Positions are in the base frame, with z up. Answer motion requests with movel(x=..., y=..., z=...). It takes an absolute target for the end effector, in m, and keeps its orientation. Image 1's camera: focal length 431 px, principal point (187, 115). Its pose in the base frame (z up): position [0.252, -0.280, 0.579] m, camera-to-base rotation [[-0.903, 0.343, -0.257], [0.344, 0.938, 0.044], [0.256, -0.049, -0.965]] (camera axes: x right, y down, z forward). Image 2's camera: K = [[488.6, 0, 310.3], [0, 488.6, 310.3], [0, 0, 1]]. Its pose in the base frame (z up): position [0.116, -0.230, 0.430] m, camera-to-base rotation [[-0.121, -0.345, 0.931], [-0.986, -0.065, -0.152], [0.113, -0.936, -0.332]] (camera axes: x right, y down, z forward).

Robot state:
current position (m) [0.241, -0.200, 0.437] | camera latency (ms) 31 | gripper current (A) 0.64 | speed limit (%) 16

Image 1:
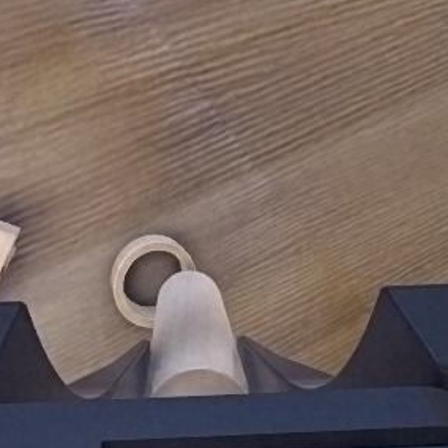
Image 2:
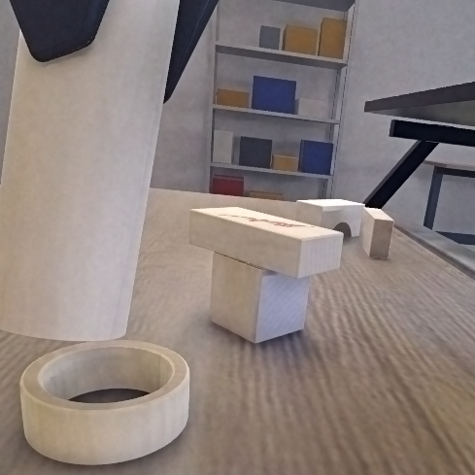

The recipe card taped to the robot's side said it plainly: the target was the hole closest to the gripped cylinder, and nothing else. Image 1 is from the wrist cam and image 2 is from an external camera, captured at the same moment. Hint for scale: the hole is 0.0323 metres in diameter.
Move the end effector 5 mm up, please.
movel(x=0.241, y=-0.200, z=0.442)

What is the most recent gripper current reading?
0.64 A

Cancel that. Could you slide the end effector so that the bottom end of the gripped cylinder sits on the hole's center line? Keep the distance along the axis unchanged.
movel(x=0.251, y=-0.209, z=0.437)
